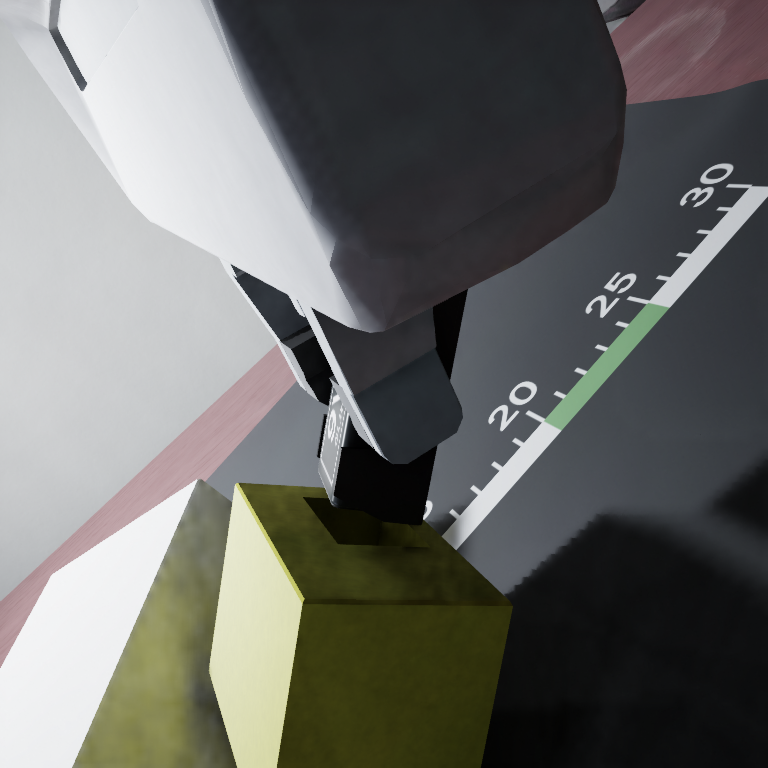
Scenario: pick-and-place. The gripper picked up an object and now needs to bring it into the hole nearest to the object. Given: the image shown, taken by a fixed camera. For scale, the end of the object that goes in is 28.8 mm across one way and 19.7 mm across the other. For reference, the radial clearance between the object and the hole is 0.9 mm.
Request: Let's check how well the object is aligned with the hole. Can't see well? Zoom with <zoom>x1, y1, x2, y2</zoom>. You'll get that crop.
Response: <zoom>280, 350, 520, 590</zoom>
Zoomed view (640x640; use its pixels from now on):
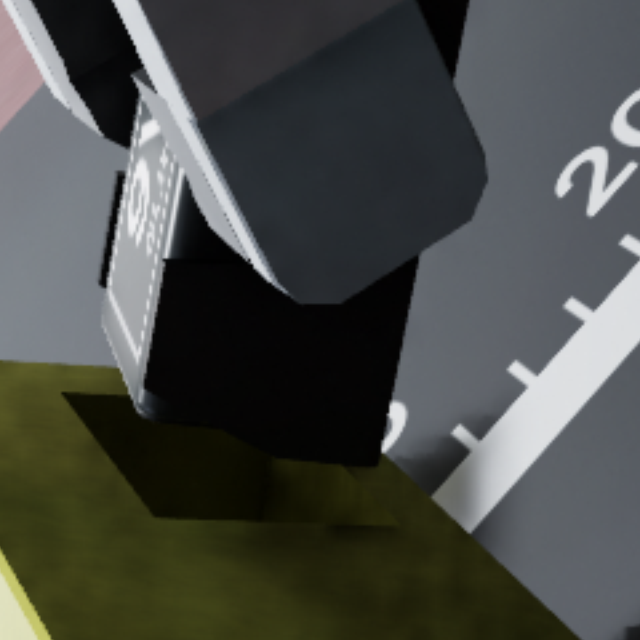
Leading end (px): (229, 397)
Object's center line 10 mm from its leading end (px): (250, 282)
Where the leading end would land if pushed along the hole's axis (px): (215, 479)

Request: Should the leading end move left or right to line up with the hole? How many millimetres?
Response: 0.3 mm right

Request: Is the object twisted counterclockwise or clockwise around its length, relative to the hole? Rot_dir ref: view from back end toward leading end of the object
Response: Clockwise

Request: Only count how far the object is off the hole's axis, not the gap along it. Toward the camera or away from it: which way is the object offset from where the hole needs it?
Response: Toward

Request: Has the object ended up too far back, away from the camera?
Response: No

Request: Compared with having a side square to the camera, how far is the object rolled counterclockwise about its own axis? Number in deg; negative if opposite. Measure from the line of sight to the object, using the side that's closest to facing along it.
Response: +13
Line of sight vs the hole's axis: 72 degrees
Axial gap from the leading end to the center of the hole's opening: 7.2 mm
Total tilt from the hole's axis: 1 degree
